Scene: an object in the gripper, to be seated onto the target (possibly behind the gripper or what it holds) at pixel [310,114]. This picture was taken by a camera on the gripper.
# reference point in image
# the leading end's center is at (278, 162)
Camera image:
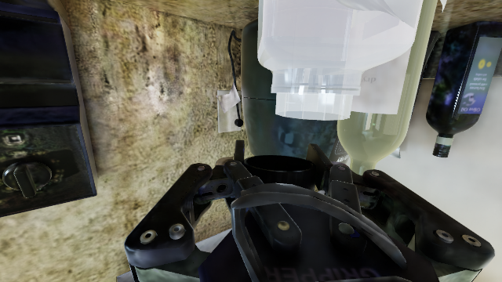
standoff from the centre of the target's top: 37.5 mm
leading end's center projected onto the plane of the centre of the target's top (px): (282, 113)
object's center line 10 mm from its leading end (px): (278, 174)
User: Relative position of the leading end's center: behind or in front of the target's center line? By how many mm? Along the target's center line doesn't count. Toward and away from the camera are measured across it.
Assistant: Unclear from this view: somewhere between 17.0 mm in front and 5.0 mm behind. I'd look again from closer, or from another side.
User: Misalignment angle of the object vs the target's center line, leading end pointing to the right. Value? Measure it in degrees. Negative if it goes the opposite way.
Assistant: -1
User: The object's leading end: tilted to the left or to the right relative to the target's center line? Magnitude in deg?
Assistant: left, 1°
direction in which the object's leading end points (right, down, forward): [0.03, -0.99, -0.13]
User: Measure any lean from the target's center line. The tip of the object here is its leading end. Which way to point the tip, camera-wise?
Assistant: Toward the camera.
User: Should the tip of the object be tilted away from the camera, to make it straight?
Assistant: No
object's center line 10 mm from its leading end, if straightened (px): (278, 174)
